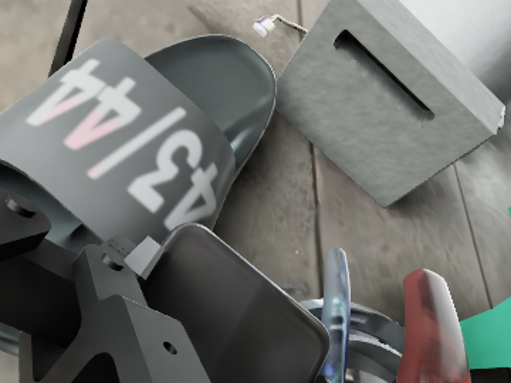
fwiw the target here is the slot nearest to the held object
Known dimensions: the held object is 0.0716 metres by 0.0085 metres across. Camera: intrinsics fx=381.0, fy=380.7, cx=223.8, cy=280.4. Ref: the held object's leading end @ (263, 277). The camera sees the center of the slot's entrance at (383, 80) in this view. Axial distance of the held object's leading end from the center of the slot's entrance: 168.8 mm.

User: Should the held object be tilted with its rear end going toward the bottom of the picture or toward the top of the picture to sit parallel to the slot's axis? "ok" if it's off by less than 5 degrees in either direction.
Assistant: up
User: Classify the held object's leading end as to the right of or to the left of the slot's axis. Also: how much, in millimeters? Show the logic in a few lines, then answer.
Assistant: Leading end at (263, 277), slot at (383, 80)
Gap along the axis ≈ 168.8 mm
Pushed straight in, it lands at (388, 81)
Its miss has a component of 5.1 px to the right
Scale that way ≈ 1.72 px/mm
Offset = 5.1 / 1.72 = 3.0 mm
=> right, 3.0 mm
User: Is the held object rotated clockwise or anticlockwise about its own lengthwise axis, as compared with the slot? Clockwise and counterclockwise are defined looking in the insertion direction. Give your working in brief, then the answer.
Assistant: Across its leading end, its midline runs from (194, 221) to (325, 328)
Matched to the slot, that would run from (192, 223) to (329, 328)
So it's rolled about 4° clockwise
=> clockwise
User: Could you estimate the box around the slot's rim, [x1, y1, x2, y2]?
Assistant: [335, 29, 432, 127]
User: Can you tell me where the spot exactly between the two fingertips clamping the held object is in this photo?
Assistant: (227, 334)
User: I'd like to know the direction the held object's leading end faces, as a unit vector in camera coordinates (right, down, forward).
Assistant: [0.52, -0.77, 0.37]
